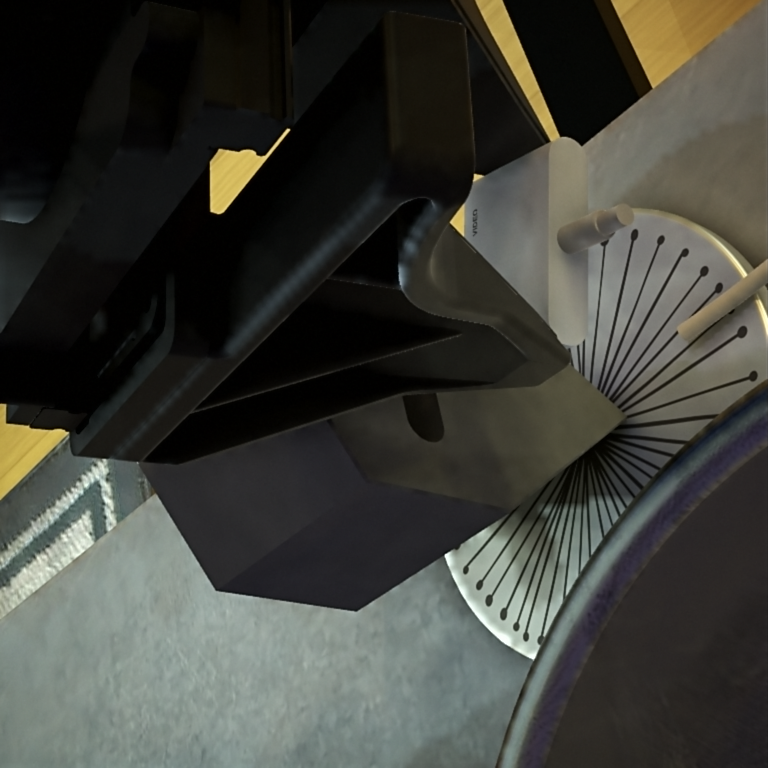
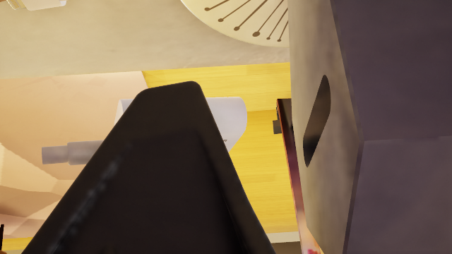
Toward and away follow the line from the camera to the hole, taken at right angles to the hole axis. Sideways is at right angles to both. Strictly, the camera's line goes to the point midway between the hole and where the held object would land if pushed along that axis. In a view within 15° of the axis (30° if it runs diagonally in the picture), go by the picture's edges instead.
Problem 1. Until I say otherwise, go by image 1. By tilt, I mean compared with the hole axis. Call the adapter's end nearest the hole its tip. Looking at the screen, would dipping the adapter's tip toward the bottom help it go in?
Yes
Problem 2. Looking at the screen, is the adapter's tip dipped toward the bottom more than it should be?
No
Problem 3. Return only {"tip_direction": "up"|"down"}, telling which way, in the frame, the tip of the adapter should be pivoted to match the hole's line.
{"tip_direction": "down"}
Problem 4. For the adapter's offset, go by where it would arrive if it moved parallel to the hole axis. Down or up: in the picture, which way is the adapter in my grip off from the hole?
up
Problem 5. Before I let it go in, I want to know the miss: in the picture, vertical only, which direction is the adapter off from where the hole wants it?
Up
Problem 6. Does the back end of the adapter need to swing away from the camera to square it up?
Yes
